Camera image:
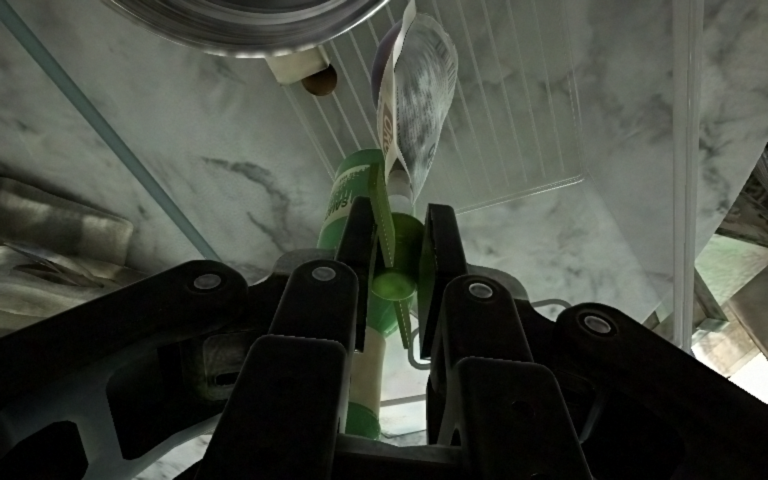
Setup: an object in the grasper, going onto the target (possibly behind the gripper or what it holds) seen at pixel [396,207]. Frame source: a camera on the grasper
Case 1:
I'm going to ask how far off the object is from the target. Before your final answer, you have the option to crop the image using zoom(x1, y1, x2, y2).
zoom(300, 150, 470, 320)
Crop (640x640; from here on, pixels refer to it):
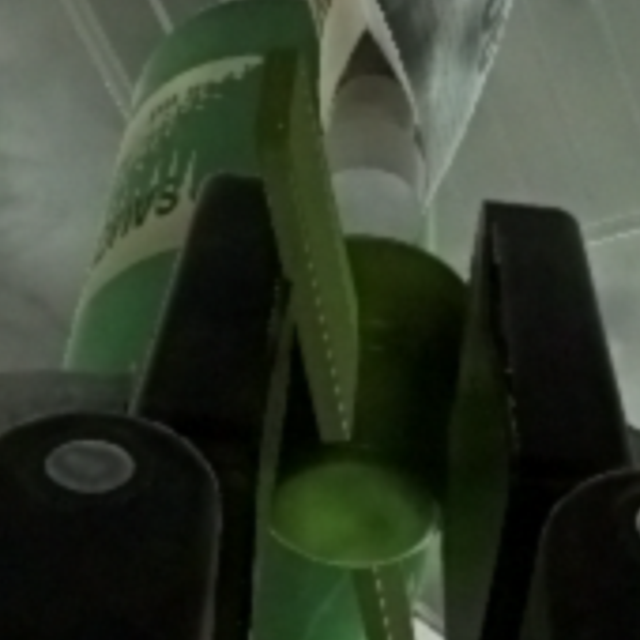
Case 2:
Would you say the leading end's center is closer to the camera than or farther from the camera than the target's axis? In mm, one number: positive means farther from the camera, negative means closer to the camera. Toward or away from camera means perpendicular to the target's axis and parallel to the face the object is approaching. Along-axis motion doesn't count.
-2.5
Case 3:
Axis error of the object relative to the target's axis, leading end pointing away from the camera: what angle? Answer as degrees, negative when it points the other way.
-5
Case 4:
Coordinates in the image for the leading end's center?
(363, 304)
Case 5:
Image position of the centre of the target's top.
(363, 216)
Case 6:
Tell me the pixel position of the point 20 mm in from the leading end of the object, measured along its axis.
(348, 510)
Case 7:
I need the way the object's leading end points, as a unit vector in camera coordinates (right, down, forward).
[0.07, -0.71, 0.70]
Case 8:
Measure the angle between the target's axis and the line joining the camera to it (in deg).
36 degrees
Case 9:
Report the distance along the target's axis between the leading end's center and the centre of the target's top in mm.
14.6 mm
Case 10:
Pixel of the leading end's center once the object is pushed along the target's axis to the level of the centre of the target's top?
(370, 192)
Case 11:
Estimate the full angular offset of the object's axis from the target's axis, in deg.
5 degrees
